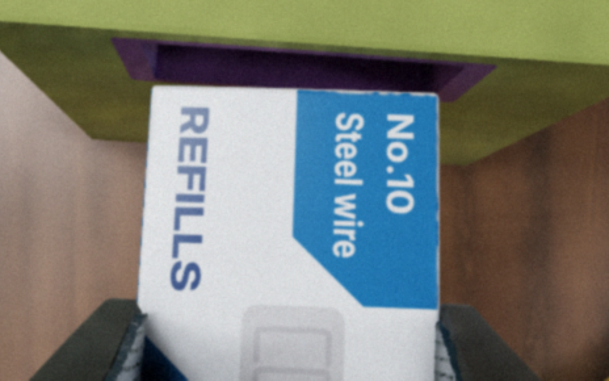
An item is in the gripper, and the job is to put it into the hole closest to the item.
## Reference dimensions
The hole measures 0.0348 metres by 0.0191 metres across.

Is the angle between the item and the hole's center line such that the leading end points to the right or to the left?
Left
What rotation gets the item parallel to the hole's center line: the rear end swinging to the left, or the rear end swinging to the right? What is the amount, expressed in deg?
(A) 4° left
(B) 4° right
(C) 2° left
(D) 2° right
C
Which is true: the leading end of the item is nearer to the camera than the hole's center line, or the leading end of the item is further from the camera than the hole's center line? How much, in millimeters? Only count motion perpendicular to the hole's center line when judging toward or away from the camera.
Nearer, 4 mm
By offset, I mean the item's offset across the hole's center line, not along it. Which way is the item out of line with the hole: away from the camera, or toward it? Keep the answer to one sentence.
It is out of line toward the camera.
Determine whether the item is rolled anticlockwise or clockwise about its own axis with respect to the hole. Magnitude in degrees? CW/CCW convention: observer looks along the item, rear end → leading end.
Anticlockwise, 4°
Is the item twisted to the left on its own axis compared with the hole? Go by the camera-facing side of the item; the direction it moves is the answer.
Yes
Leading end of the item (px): [295, 100]
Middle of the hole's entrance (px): [298, 72]
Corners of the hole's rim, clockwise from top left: [140, 41], [467, 65], [431, 98], [155, 78]
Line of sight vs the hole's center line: 78°
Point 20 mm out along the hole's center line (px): [288, 248]
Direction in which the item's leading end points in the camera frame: [0.04, -0.97, 0.23]
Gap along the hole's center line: 4 mm
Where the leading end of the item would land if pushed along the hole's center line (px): [297, 65]
